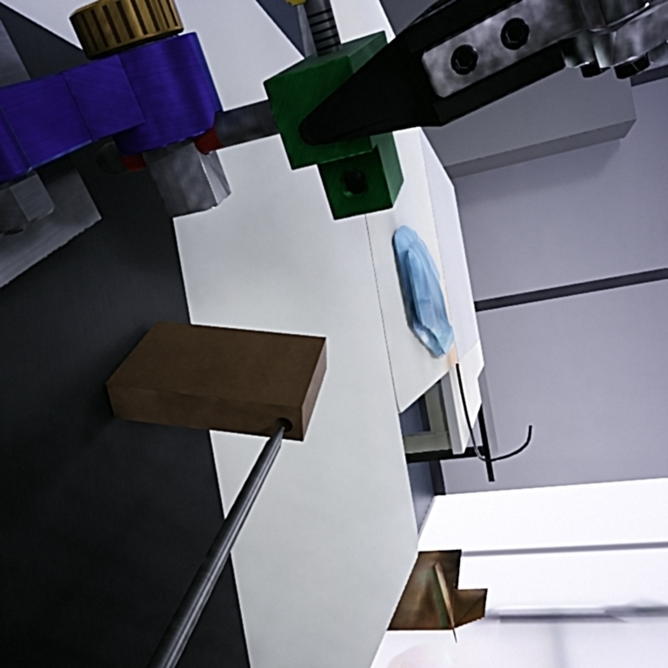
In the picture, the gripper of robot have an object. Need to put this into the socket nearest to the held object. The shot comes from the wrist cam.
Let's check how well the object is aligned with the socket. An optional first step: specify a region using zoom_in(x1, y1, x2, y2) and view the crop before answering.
zoom_in(220, 360, 360, 500)
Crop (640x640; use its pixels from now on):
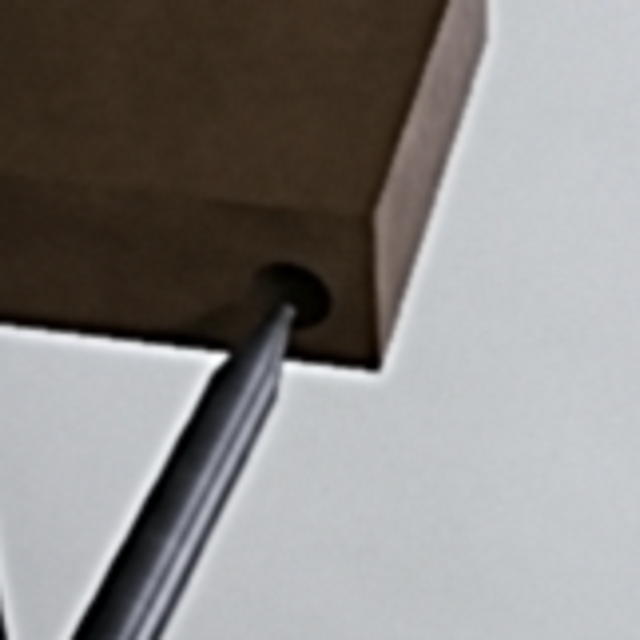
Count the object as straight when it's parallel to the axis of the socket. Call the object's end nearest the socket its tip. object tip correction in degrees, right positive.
-4
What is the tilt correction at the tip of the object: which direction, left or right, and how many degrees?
Left, 4°
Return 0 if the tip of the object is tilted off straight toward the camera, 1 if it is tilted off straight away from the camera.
1
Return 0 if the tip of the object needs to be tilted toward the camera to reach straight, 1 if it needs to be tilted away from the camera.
0
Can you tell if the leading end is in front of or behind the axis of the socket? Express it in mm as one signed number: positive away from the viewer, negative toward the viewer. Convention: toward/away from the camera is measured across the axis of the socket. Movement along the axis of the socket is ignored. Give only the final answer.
-3
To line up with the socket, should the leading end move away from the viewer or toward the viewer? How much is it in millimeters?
Away, 3 mm
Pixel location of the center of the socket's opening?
[289, 296]
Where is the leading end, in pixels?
[284, 307]
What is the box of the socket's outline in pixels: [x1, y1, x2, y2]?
[246, 262, 331, 329]
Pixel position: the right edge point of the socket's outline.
[330, 311]
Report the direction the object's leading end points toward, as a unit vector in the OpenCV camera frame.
[0.18, -0.38, 0.91]
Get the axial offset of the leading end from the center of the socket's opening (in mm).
5 mm
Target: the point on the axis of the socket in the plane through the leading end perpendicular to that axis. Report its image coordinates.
[272, 339]
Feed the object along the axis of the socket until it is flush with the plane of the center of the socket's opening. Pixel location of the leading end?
[300, 264]
